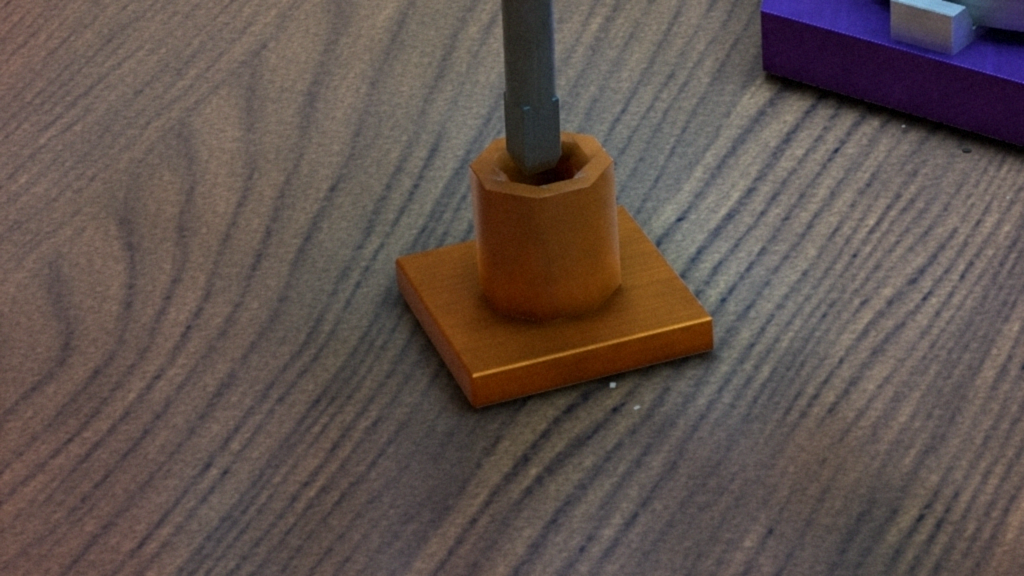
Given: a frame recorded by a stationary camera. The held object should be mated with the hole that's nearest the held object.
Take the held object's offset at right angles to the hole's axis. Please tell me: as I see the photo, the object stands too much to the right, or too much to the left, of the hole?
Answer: Too much to the left
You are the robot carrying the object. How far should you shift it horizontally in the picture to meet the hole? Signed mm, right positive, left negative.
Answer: +1.4 mm
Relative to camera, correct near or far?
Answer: Far
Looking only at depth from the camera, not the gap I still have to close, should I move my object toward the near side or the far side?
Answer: Toward the far side.
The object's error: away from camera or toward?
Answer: Toward the camera.
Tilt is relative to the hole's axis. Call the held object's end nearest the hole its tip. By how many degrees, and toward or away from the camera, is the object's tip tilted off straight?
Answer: 3 degrees, away from the camera.
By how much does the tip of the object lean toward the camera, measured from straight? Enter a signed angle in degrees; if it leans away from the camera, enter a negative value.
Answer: -3°
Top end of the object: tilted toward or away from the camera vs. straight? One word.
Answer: toward
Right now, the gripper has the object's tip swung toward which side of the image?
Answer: Left
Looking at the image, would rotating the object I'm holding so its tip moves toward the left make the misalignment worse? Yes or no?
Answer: Yes
